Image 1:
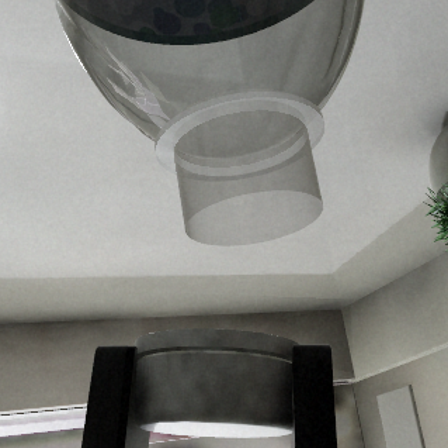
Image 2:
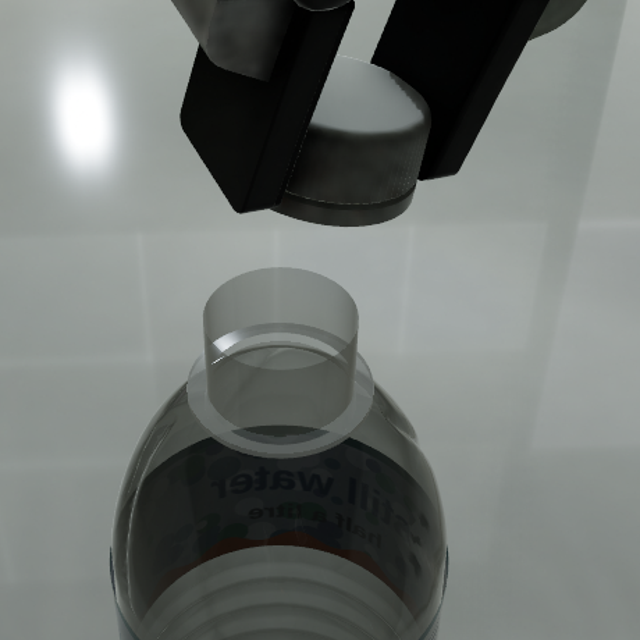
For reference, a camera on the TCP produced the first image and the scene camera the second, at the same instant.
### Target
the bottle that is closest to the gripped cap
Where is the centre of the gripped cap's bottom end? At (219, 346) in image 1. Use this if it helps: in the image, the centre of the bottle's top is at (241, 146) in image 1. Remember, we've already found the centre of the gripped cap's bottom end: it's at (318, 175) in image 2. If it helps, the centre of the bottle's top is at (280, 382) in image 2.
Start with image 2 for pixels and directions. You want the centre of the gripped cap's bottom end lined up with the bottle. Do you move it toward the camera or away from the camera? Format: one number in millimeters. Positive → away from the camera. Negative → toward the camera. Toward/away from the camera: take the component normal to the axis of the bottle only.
-9.9
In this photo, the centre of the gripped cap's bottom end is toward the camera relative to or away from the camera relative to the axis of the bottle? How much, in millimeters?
away, 9.9 mm
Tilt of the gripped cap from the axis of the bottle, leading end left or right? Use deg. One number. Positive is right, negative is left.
-9.6
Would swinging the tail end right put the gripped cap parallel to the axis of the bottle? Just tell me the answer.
no
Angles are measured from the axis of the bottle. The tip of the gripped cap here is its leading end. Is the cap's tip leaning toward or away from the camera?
It's leaning toward the camera.
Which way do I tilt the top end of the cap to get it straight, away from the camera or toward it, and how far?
Toward the camera, 5.7 degrees
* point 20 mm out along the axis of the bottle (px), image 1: (258, 246)
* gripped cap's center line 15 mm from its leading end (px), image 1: (215, 431)
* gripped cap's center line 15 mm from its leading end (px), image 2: (338, 89)
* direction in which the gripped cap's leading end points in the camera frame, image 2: [-0.18, 0.80, 0.57]
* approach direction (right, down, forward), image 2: [-0.02, 0.75, 0.66]
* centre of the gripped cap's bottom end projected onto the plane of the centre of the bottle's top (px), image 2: (313, 343)
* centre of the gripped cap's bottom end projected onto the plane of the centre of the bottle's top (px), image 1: (191, 167)
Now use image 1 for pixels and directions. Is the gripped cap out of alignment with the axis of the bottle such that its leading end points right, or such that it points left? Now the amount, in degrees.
right, 11.2°
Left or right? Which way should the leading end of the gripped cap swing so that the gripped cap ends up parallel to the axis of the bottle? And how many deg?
left, 11.2°
